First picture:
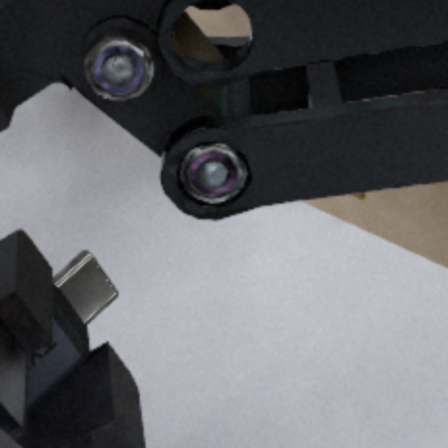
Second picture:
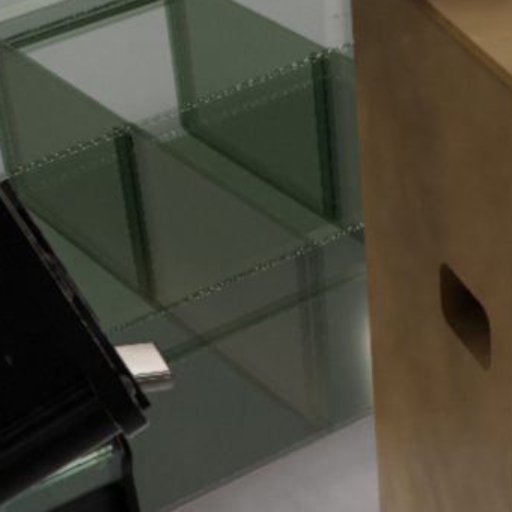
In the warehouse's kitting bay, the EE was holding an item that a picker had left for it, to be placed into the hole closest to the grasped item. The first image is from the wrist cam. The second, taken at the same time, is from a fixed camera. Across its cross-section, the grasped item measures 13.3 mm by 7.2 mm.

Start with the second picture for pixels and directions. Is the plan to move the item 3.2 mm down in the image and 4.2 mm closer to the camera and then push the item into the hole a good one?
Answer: No. Tilt the item's tail end 7° down in the image and 9° farther from the camera, pivoting on its leading end. Then make that move, and guide it straight in.

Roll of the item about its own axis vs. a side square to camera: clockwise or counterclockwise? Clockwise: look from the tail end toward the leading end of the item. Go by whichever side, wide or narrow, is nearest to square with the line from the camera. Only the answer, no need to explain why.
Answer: Clockwise
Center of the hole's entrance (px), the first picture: (332, 153)
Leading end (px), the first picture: (102, 272)
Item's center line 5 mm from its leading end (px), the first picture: (74, 297)
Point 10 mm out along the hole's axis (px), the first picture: (272, 195)
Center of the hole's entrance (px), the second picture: (464, 315)
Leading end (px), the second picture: (163, 364)
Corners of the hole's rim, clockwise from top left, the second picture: (439, 255), (490, 315), (490, 378), (440, 315)
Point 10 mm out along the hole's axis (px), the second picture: (384, 336)
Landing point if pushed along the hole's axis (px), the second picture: (446, 292)
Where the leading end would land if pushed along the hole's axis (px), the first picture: (317, 121)
